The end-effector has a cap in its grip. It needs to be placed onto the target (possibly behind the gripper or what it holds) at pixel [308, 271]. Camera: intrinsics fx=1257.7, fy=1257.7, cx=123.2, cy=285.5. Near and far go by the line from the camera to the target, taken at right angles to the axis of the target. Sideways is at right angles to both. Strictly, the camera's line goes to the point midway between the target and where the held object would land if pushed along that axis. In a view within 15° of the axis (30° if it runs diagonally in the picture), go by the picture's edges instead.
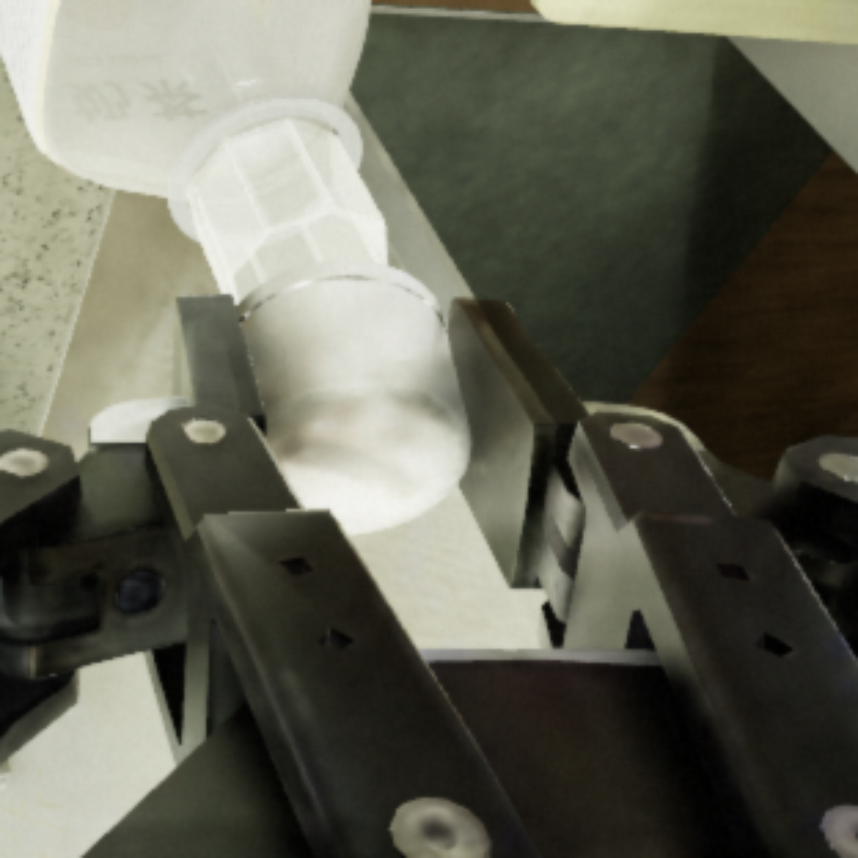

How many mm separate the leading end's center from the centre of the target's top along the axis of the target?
14 mm

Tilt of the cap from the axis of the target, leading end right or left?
right

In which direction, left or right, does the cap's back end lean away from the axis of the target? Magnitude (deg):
left, 13°

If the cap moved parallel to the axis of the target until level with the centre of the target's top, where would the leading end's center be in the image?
(296,266)

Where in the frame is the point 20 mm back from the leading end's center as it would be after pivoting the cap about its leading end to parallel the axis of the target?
(388,457)

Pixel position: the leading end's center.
(331,339)

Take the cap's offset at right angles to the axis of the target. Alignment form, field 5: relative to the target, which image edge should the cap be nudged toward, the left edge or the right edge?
Right edge

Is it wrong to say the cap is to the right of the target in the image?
Yes

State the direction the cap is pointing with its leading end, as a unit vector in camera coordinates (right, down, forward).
[0.00, -0.72, 0.70]

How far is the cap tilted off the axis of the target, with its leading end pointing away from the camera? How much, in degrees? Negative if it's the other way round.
9

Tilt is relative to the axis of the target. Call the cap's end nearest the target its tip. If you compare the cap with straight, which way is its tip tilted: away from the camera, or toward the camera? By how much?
Away from the camera, 9 degrees

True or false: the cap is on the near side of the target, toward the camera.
True

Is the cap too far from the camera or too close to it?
Too close to the camera, by 2 mm.
